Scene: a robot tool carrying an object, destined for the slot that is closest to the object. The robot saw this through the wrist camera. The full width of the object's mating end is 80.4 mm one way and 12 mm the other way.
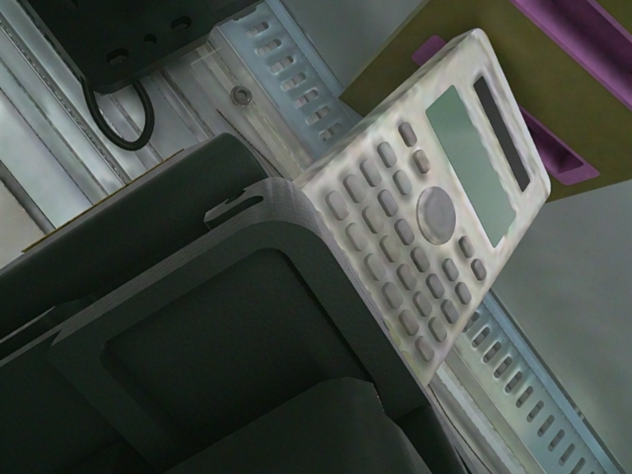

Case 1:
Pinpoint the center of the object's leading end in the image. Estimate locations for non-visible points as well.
(508, 113)
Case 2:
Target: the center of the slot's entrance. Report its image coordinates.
(506, 116)
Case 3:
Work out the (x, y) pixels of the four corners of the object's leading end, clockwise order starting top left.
(460, 39), (485, 27), (553, 183), (527, 187)
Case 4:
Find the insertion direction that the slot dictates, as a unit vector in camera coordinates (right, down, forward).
[0.48, -0.82, 0.31]
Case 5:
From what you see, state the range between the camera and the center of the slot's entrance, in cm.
25.8 cm
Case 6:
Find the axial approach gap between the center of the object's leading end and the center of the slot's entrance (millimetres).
11.0
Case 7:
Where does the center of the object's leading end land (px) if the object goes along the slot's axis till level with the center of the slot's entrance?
(517, 95)
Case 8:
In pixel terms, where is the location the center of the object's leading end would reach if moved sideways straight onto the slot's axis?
(497, 134)
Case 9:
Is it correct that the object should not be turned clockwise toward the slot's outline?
Yes
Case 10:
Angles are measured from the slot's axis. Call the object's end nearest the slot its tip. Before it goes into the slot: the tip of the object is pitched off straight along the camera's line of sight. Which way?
Away from the lens
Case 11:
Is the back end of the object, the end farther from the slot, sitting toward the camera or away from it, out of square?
Toward the camera
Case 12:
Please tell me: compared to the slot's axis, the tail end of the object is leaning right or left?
Left
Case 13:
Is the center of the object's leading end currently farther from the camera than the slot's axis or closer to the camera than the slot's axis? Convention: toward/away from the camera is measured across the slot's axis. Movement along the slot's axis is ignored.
Closer
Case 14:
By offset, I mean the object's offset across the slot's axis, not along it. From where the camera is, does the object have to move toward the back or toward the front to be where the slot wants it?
back
